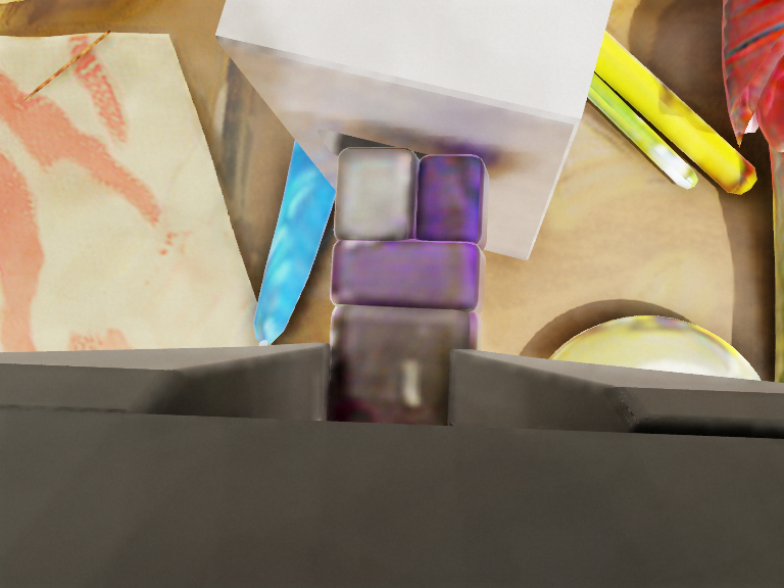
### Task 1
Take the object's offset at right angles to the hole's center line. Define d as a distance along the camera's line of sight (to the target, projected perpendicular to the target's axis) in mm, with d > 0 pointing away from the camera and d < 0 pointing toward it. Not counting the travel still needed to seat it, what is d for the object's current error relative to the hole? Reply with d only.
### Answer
-12.4
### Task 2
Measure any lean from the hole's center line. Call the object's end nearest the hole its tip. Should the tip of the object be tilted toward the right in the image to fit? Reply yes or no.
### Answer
yes
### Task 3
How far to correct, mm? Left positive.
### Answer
2.6 mm
